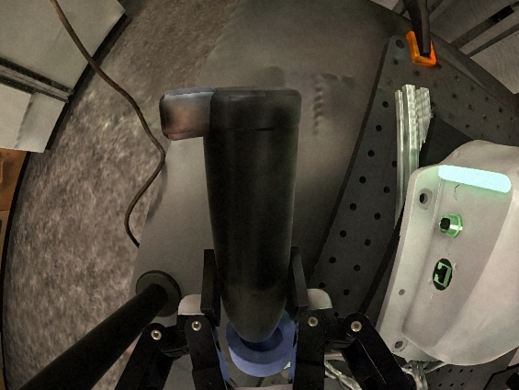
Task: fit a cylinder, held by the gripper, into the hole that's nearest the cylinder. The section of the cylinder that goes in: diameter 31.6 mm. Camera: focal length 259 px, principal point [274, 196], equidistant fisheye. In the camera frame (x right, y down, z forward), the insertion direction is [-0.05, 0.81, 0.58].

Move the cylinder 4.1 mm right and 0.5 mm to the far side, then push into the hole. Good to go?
No. Swing the cylinder's rear end 9° to the near side, pivoting on its leading end. Then make that move, and slide it straight in.
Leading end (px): [255, 328]
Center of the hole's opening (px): [261, 331]
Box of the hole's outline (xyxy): [238, 312, 284, 351]
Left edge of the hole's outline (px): [238, 331]
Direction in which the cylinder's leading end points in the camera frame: [-0.03, 0.89, 0.45]
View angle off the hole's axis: 25°
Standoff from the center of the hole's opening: 5.4 mm
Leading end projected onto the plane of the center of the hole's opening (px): [255, 332]
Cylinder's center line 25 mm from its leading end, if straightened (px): [254, 312]
